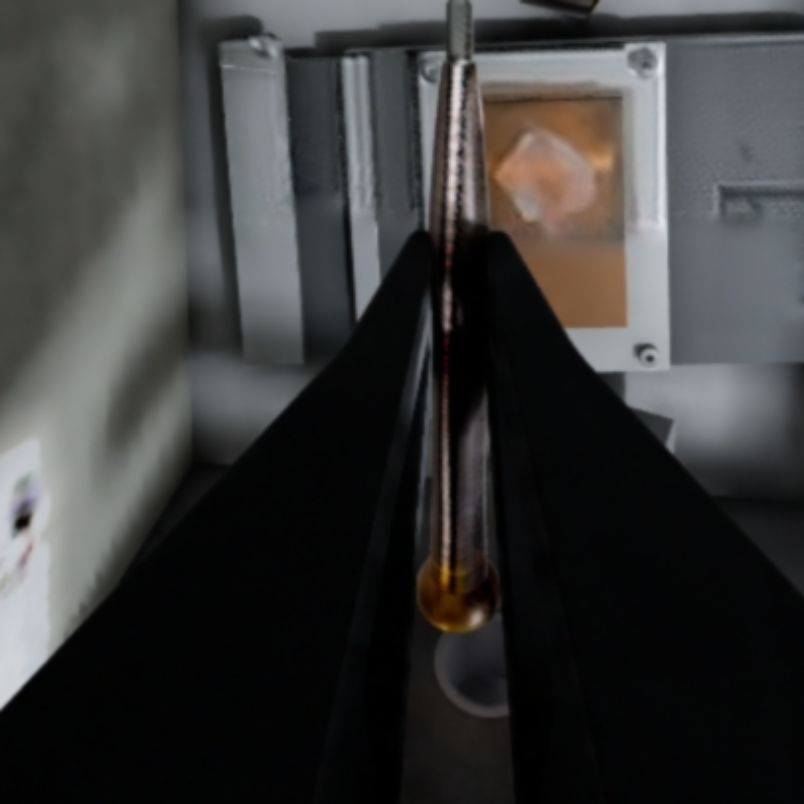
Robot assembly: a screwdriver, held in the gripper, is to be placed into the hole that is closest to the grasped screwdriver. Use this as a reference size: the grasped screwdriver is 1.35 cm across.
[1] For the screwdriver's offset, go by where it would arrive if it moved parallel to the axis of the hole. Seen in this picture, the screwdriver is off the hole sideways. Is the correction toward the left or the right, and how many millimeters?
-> Toward the right, 4.9 mm
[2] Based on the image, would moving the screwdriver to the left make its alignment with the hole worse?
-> Yes
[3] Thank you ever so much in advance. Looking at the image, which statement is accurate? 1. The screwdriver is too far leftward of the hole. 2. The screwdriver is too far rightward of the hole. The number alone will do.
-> 1
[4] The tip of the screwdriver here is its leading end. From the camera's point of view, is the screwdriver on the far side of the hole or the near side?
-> The near side
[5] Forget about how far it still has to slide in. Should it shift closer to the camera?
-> No
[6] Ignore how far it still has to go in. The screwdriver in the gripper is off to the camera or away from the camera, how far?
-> To the camera, 4.4 mm.
